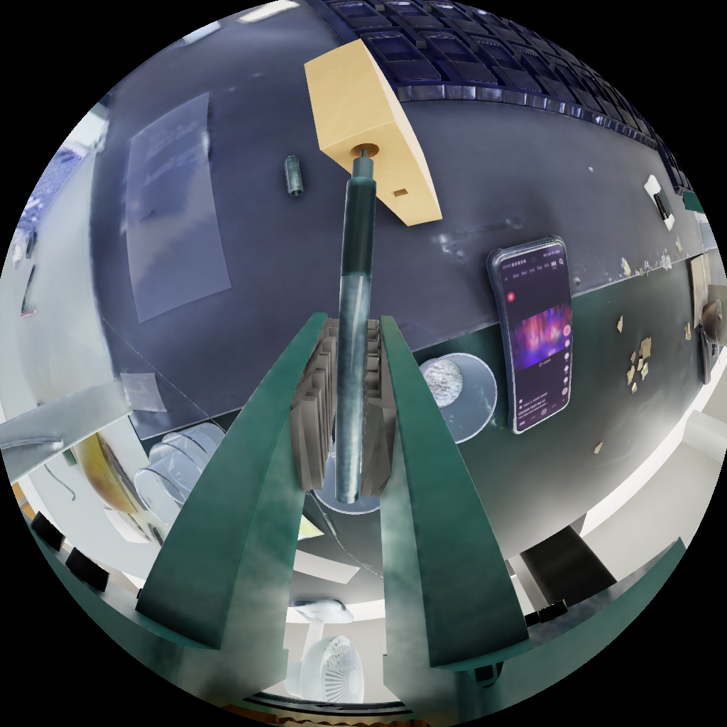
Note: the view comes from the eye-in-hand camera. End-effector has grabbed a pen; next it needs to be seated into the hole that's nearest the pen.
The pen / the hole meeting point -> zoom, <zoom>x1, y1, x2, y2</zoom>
<zoom>310, 120, 440, 250</zoom>
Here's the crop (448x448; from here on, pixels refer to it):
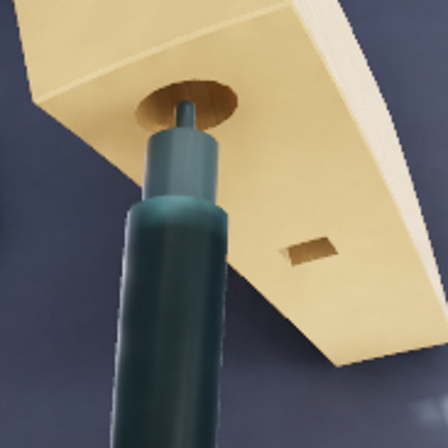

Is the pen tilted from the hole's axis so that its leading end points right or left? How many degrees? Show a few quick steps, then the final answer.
Leading end at (186, 101)
30 mm back along its center line: (167, 375)
If it were straight, that would be at (250, 369)
The difference has a component of 82.0 px left
At about 11.5 px/mm, that's 82.0 / 11.5 = 7.1 mm
Its back end leans asin(7.1 / 30) = 14° that way, so its leading end points right
Final answer: right, 14°

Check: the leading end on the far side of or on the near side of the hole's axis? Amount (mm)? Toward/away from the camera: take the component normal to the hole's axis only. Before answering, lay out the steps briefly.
Leading end at (186, 101), hole at (186, 108)
Gap along the axis ≈ 0.4 mm
Pushed straight in, it lands at (185, 98)
Its miss has a component of 10.5 px to the near side
Scale that way ≈ 5.42 px/mm
Offset = 10.5 / 5.42 = 1.9 mm
Final answer: near side, 1.9 mm

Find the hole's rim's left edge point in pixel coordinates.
(135, 120)

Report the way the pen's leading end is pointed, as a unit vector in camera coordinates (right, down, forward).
[0.05, -0.97, -0.22]
